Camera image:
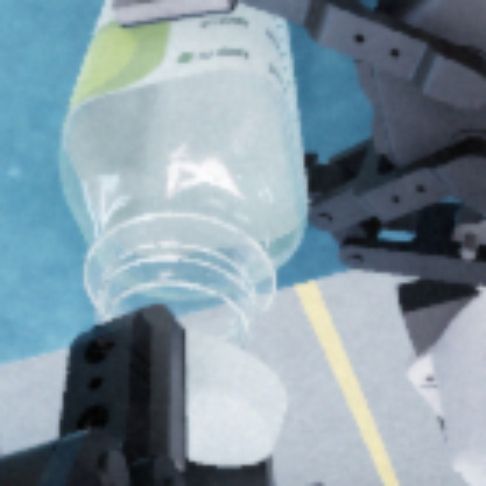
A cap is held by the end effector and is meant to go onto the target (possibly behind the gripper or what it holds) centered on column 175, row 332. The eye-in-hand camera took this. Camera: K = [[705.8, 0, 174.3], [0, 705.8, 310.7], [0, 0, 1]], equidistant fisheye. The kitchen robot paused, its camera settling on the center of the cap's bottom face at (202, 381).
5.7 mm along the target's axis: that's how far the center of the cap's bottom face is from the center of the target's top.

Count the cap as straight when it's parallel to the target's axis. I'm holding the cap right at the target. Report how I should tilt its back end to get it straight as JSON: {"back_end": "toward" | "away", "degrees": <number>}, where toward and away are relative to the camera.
{"back_end": "toward", "degrees": 5}

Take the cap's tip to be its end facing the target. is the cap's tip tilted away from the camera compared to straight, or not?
no

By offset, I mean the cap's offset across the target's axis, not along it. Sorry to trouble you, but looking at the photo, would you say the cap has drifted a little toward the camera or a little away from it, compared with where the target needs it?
away

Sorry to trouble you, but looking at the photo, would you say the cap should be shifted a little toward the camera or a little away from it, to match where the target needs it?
toward

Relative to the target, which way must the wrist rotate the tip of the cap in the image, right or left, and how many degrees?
Left, 15 degrees

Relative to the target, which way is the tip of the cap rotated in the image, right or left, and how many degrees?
Right, 15 degrees

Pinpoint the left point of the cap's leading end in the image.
(120, 356)

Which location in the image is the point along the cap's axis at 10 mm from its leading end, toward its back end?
(189, 419)

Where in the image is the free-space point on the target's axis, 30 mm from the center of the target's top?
(165, 455)

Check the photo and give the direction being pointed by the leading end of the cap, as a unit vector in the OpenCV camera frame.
[0.32, -0.78, 0.54]

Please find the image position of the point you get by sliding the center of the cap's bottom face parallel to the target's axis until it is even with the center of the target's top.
(203, 360)
